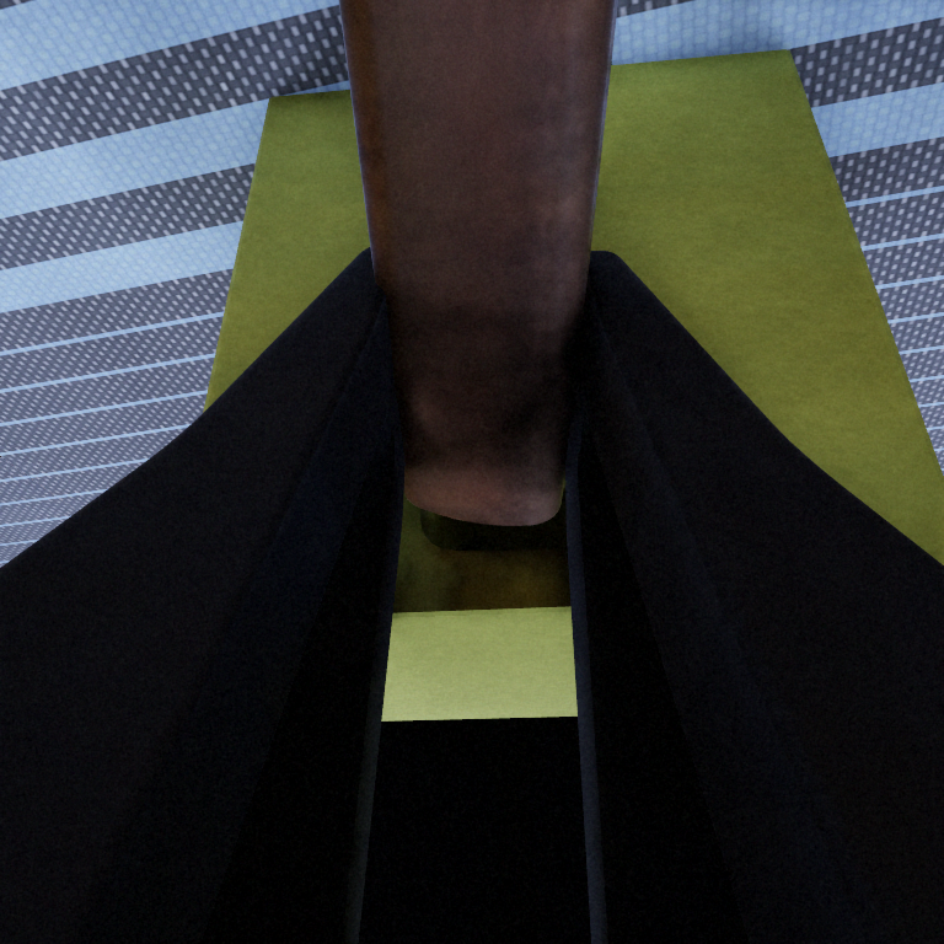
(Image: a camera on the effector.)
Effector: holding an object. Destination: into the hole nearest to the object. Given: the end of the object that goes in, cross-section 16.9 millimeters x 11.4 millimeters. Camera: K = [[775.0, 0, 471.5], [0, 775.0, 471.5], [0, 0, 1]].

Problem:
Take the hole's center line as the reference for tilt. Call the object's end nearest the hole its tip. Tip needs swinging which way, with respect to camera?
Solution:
Away from the camera.
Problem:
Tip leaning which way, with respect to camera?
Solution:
Toward the camera.
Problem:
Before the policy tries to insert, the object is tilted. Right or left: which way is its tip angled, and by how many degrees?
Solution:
Left, 5 degrees
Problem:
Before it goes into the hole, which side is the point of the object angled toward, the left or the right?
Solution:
It's angled toward the left.
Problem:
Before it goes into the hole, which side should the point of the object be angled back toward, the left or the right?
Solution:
It should be angled back toward the right.
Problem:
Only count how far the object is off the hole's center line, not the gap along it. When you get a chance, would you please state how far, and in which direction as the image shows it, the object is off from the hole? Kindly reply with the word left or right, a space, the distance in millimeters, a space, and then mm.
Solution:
left 4.4 mm
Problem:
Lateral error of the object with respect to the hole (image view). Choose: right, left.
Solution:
Left
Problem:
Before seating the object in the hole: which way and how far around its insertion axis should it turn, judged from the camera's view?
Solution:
counterclockwise 11°
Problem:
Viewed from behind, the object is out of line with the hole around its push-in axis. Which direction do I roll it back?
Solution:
Counterclockwise
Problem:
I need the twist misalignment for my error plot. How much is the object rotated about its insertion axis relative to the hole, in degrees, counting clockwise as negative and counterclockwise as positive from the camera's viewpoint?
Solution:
-11°
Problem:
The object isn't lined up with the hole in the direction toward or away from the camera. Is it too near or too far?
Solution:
Too near
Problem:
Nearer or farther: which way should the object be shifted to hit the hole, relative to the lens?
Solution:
Farther
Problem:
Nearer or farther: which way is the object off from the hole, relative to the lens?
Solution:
Nearer
